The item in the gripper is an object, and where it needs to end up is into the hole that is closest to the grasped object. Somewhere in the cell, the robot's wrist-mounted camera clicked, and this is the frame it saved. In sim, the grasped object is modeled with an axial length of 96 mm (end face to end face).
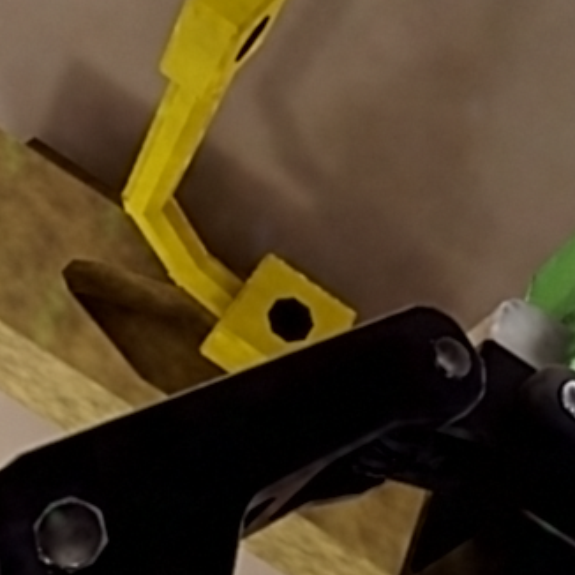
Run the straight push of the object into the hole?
No. Tilt the object's rear end 2.3° left and 2.7° up in the image, pivoting on its leading end. Move the object 11.2 mm left and 5.6 mm down in the image. Then guide it straight in.
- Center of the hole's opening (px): x=216, y=363
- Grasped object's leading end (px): x=268, y=344
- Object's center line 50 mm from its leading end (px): x=348, y=256
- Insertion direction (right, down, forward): [-0.39, 0.56, 0.73]
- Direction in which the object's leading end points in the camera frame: [-0.43, 0.51, 0.74]
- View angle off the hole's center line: 26.1°
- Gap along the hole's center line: 3.3 mm
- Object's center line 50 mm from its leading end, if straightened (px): x=339, y=243
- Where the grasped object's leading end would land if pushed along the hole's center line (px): x=264, y=349
